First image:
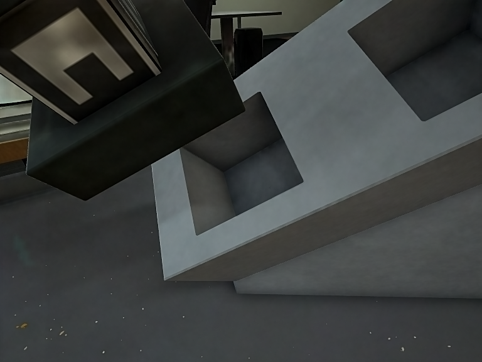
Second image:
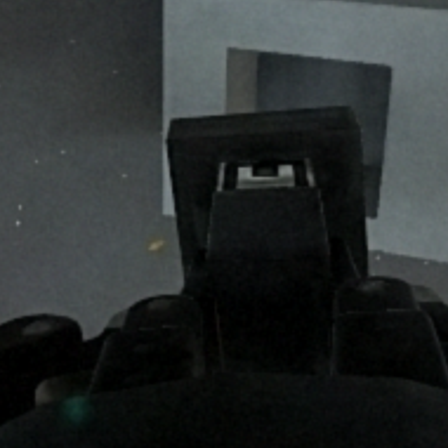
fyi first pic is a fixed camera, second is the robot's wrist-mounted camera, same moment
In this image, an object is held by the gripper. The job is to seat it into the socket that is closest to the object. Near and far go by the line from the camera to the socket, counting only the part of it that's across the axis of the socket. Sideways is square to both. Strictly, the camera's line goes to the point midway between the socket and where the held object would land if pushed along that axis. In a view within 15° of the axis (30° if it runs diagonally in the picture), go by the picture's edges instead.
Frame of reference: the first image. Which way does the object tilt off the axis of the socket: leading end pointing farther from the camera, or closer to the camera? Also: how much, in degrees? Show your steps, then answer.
If it were straight, the object would be seen about 62° from end-on
It's seen about 57° from end-on
Its back end leans 62 - 57 = 5° closer to the camera, so its leading end points farther from the camera
Final answer: Farther, 5°

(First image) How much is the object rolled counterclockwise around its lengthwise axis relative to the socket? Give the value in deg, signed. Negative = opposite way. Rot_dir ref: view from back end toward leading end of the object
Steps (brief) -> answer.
Across its leading end, its midline runs from (81, 141) to (216, 61)
Matched to the socket, that would run from (81, 133) to (219, 67)
So it's rolled about 8° counterclockwise
Final answer: 8
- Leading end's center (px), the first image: (147, 102)
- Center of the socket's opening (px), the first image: (229, 160)
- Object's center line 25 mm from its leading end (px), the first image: (62, 8)
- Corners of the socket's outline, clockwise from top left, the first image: (178, 145), (262, 88), (303, 182), (195, 236)
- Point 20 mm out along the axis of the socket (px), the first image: (196, 137)
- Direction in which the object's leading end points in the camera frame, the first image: [0.31, 0.43, 0.85]
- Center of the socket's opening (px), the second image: (303, 134)
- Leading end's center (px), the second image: (269, 194)
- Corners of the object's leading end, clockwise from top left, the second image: (170, 117), (358, 103), (363, 266), (189, 275)
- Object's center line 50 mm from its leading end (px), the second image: (270, 309)
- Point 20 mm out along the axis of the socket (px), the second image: (287, 162)
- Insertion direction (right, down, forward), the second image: [0.33, -0.42, 0.85]
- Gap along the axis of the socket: 40.0 mm
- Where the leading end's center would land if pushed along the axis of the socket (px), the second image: (304, 133)
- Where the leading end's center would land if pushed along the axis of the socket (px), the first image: (230, 159)
